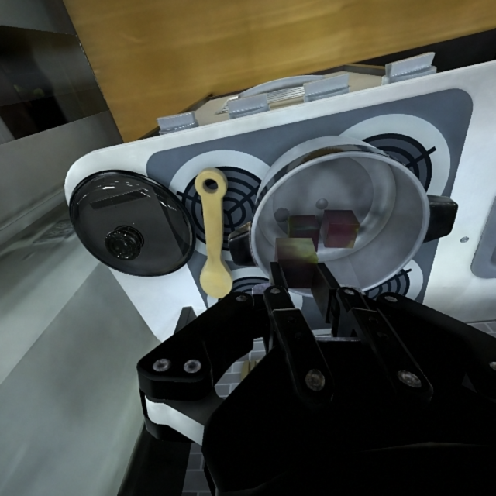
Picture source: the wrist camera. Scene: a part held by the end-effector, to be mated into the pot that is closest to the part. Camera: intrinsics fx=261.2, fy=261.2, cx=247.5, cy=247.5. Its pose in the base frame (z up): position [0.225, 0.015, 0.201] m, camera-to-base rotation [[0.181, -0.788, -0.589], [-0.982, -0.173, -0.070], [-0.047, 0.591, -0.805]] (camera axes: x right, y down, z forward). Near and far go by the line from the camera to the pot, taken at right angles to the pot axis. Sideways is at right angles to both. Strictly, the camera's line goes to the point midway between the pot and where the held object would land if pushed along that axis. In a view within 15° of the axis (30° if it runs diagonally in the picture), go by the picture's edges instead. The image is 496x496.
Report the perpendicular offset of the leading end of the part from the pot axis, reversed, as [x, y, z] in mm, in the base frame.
[13.7, -29.4, 0.0]
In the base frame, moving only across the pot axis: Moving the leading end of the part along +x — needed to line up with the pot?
yes
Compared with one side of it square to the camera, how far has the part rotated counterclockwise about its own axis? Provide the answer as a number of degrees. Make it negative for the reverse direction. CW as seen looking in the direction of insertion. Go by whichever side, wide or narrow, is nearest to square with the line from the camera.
-13
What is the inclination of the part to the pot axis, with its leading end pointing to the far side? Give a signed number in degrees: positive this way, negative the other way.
1
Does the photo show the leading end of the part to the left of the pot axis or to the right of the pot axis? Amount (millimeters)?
left, 32.3 mm
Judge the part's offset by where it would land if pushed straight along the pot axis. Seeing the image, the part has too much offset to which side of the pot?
The left
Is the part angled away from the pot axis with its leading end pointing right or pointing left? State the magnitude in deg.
left, 2°
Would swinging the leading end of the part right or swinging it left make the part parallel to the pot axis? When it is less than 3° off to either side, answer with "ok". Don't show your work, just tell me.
ok
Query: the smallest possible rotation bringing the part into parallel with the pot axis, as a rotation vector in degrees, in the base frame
[-1, -2, 0]
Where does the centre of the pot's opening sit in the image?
[336, 239]
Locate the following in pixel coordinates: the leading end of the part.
[292, 252]
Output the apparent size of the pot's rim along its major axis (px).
174 px
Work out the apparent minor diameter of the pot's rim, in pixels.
133 px
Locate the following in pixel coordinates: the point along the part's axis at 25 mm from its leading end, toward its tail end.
[296, 274]
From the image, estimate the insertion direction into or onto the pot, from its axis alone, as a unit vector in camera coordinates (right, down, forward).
[0.05, -0.59, 0.81]
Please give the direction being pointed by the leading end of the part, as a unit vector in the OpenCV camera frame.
[0.03, -0.57, 0.82]
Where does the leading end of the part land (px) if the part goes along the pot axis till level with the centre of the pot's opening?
[291, 247]
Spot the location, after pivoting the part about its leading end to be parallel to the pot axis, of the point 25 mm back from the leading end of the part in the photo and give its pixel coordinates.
[295, 275]
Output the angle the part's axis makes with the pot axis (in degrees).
2°
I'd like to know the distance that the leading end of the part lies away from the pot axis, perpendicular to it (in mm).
32.5 mm
